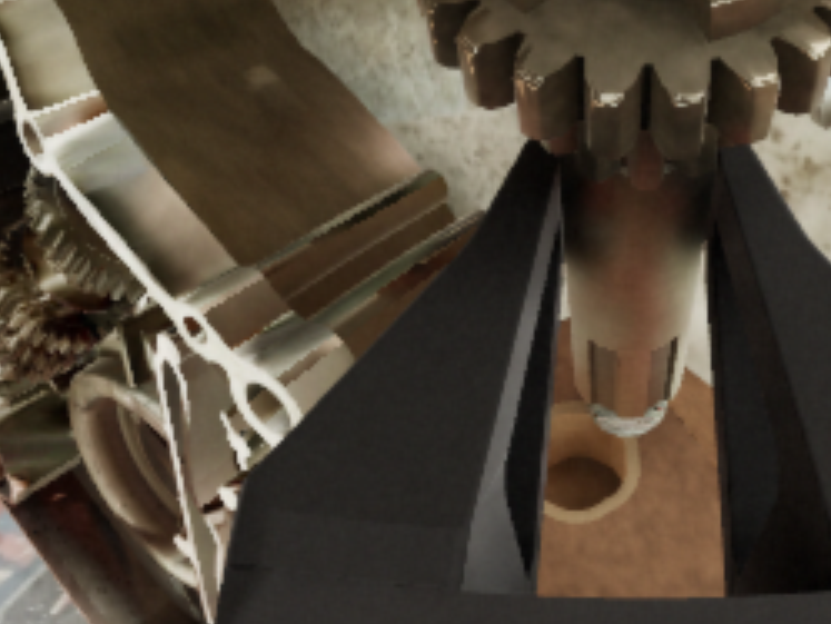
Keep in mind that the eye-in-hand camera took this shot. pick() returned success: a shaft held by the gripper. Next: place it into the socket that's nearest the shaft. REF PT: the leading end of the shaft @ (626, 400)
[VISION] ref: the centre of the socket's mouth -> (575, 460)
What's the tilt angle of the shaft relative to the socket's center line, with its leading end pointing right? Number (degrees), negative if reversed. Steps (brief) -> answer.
Leading end at (626, 400)
50 mm back along its center line: (631, 286)
If it were straight, that would be at (629, 288)
The difference has a component of 1.5 px right
At about 6.18 px/mm, that's 1.5 / 6.18 = 0.2 mm
Its back end leans asin(0.2 / 50) = 0° that way
Answer: 0
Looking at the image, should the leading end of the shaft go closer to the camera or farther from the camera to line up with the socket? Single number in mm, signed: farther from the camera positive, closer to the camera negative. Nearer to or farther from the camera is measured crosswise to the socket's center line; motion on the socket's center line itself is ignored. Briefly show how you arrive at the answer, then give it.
Leading end at (626, 400), socket at (575, 460)
Gap along the axis ≈ 10.5 mm
Pushed straight in, it lands at (625, 417)
Its miss has a component of 41.7 px farther from the camera
Scale that way ≈ 4.3 px/mm
Offset = 41.7 / 4.3 = 9.7 mm
Answer: -9.7
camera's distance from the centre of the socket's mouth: 20.9 cm
